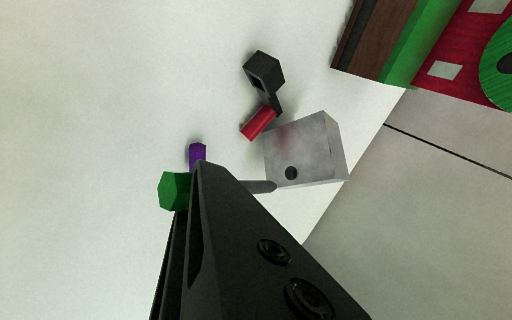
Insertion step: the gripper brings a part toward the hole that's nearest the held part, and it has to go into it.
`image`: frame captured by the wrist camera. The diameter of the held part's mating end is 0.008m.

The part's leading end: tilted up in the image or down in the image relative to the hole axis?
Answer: Up
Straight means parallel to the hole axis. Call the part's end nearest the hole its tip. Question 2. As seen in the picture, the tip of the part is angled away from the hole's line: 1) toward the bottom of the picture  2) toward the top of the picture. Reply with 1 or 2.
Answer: 2
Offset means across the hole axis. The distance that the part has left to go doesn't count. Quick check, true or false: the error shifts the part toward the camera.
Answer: True
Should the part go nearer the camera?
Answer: No
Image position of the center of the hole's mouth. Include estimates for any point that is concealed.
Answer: (290, 173)
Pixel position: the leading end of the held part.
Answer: (274, 186)
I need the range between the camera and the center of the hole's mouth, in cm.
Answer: 15.1 cm
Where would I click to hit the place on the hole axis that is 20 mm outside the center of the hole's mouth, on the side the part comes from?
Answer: (276, 171)
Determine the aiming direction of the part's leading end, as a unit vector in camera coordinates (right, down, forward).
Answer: [0.64, 0.08, 0.77]
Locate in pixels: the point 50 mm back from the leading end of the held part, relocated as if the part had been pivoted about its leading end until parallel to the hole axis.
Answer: (212, 185)
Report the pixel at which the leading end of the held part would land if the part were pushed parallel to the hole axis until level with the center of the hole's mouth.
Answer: (293, 186)
